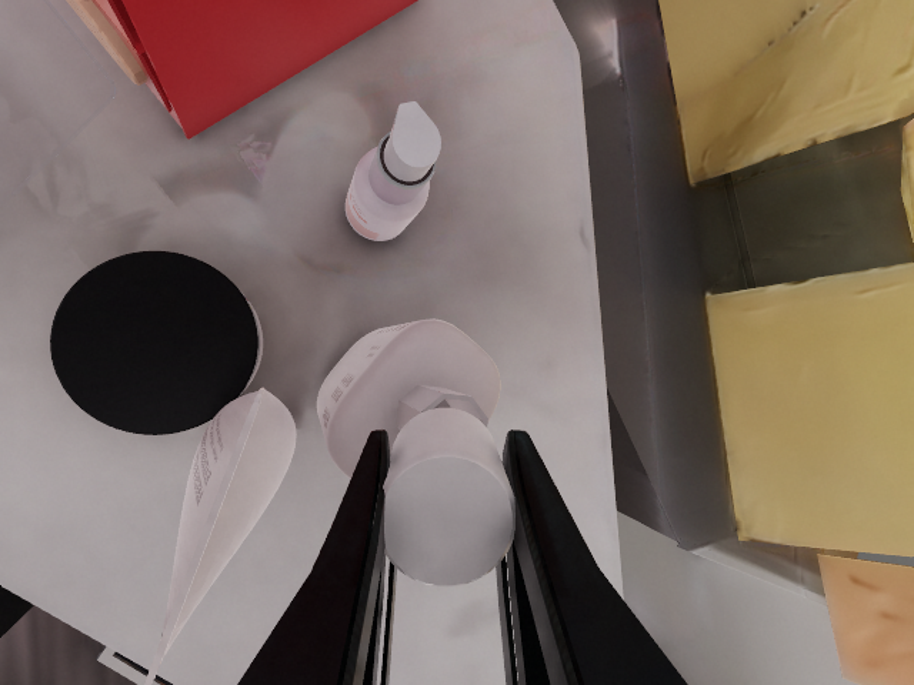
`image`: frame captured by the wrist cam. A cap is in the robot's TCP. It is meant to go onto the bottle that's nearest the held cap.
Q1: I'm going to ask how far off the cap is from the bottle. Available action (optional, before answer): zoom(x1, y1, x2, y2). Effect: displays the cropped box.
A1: zoom(340, 310, 630, 600)
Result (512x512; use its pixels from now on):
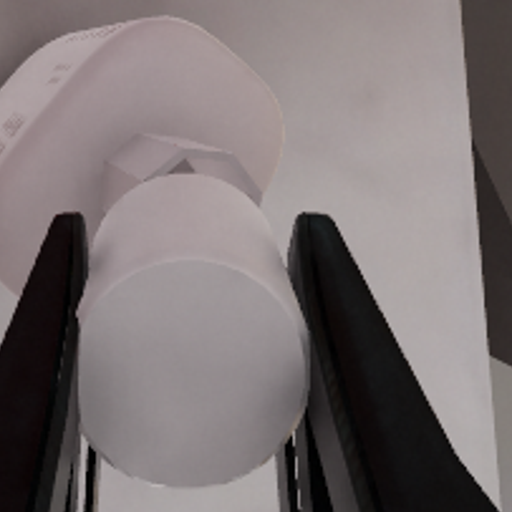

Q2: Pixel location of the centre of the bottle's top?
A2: (200, 213)

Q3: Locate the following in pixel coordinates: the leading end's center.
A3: (184, 266)

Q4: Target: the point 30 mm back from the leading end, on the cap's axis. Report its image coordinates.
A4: (187, 350)

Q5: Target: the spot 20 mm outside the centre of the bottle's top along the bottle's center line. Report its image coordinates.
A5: (243, 236)

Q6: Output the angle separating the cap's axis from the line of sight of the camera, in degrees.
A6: 17 degrees

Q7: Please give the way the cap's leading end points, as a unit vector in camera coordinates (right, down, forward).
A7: [-0.03, -0.07, 1.00]

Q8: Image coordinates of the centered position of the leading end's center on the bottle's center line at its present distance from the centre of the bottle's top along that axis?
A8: (227, 228)

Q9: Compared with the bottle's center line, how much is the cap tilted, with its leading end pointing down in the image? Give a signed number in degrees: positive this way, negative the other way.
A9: -4

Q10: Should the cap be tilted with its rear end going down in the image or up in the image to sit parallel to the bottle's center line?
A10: Up

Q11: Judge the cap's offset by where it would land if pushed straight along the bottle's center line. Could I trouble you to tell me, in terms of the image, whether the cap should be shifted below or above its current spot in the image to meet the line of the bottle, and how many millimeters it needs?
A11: Above, 4.9 mm

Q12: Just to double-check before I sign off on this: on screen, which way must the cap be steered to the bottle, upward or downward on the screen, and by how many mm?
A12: Upward, 4.9 mm

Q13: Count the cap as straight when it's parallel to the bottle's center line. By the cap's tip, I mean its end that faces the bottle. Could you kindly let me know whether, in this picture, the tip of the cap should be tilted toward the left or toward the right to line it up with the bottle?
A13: The tip should be tilted toward the left.

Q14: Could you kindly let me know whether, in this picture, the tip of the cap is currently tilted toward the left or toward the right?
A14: The tip is tilted toward the right.
